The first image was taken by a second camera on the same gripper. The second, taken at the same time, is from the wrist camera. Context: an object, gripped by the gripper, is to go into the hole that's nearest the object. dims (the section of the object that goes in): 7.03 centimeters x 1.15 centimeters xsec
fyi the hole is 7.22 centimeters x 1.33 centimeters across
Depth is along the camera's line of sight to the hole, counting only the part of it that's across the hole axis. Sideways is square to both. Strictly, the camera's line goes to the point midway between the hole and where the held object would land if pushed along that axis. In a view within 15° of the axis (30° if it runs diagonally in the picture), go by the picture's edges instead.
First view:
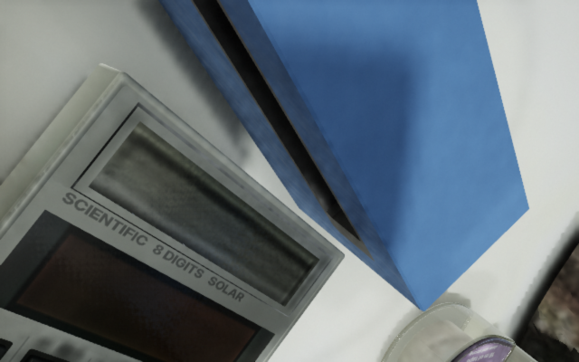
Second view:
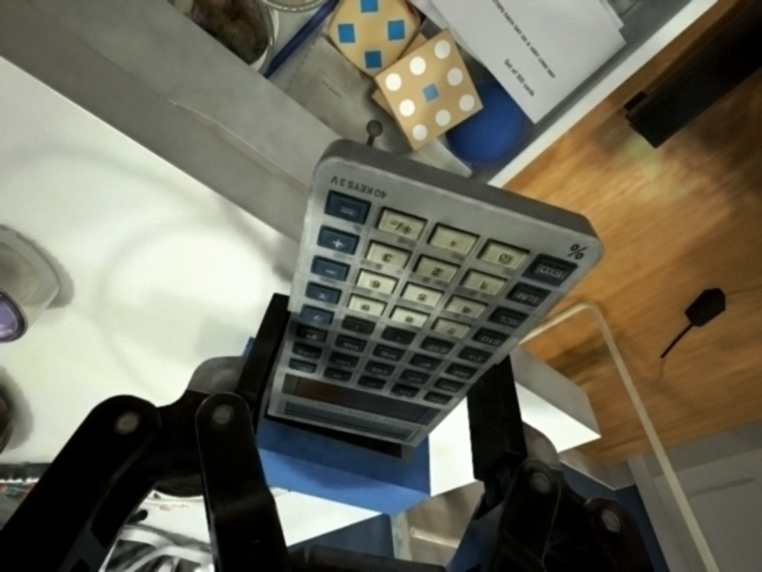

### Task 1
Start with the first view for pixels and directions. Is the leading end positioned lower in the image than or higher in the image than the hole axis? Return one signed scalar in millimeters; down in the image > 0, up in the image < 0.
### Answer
2.2

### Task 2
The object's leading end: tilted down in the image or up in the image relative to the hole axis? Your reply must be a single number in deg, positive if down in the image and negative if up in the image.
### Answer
-12

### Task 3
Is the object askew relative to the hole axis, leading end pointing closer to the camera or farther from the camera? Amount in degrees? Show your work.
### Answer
If it were straight, the object would be seen about 84° from end-on
It's seen about 87° from end-on
Its back end leans 87 - 84 = 3° farther from the camera, so its leading end points closer to the camera
Answer: 3° closer

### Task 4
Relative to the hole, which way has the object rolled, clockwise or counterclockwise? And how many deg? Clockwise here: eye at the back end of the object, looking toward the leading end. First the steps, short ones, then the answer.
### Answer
Across its leading end, its midline runs from (111, 62) to (331, 245)
Matched to the hole, that would run from (109, 62) to (333, 246)
So it's rolled about 1° clockwise
Answer: 1° clockwise

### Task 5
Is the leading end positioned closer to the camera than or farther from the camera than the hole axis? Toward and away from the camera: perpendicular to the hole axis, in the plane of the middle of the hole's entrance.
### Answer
closer
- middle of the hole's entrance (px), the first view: (281, 125)
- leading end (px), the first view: (244, 172)
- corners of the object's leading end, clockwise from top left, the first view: (98, 55), (124, 71), (346, 255), (317, 234)
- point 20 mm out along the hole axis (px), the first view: (206, 190)
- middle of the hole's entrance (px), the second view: (337, 426)
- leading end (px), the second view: (345, 420)
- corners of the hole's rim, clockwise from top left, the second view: (270, 392), (401, 433), (401, 458), (263, 418)
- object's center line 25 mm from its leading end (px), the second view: (358, 396)
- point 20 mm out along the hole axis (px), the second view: (355, 408)
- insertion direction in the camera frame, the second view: [-0.47, 0.62, 0.63]
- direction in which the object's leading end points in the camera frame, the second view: [-0.28, 0.63, 0.72]
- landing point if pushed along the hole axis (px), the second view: (335, 430)
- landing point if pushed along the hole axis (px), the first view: (289, 133)

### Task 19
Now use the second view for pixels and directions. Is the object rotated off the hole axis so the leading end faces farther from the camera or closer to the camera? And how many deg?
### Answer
10° farther
